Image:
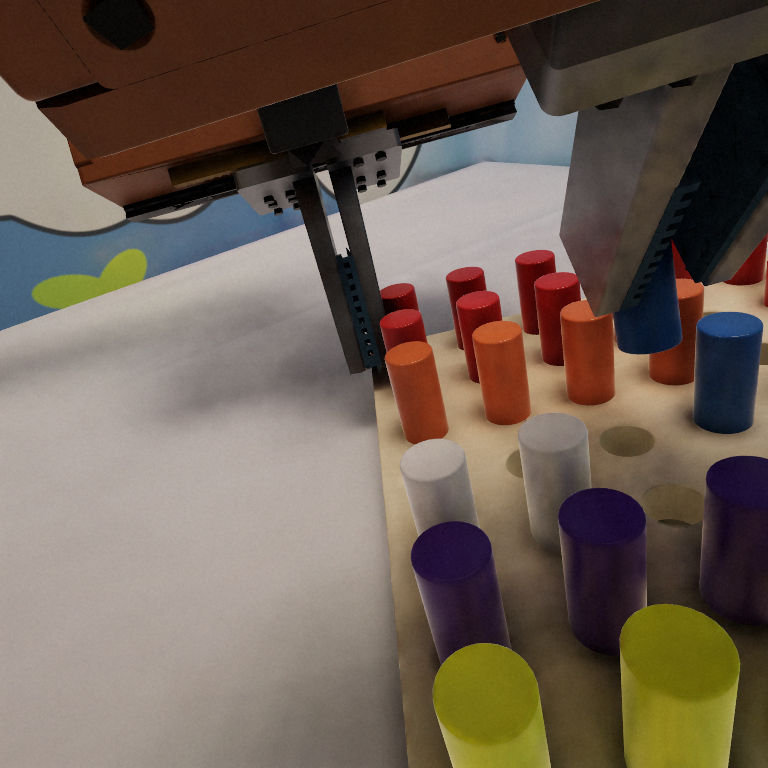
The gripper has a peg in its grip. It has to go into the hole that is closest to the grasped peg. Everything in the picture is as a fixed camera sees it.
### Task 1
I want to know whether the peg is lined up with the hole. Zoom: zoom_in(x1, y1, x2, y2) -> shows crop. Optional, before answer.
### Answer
zoom_in(488, 220, 768, 500)
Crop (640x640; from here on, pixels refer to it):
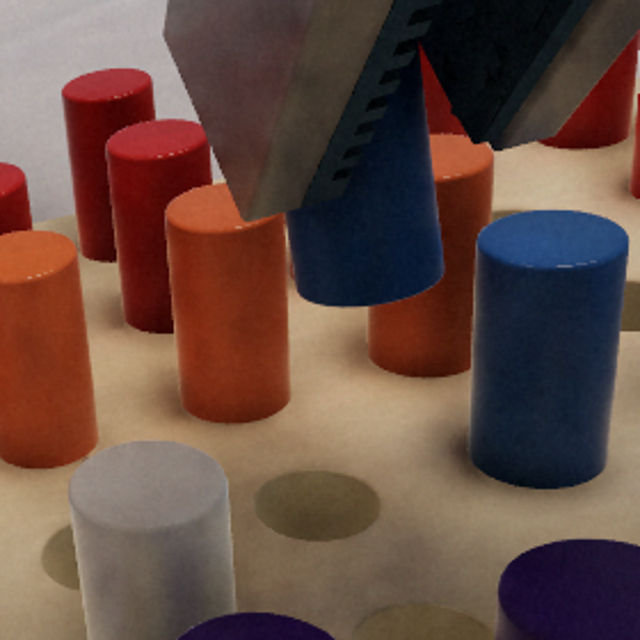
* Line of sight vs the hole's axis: 53°
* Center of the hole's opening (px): (316, 502)
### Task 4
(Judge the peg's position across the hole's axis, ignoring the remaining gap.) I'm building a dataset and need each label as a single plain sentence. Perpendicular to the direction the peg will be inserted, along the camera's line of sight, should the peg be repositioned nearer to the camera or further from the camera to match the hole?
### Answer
It should be repositioned further from the camera.
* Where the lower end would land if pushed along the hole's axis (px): (370, 512)
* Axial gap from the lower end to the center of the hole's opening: 30.5 mm
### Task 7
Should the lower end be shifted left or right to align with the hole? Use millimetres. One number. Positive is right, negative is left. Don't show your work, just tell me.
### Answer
-5.8
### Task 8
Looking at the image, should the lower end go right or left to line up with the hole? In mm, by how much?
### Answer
Left, 5.8 mm
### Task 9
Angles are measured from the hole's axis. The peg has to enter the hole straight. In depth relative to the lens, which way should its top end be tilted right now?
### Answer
Toward the lens
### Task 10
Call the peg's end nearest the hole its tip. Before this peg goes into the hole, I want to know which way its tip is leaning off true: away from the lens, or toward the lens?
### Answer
Toward the lens
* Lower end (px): (369, 283)
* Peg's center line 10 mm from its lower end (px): (357, 193)
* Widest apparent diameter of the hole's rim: 125 px
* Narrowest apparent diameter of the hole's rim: 71 px
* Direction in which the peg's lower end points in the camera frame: [0.28, 0.91, 0.32]
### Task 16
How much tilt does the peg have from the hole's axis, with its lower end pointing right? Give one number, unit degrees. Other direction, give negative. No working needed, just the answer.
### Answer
+6
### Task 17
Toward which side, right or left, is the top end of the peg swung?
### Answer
left
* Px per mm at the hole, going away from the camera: 5.1
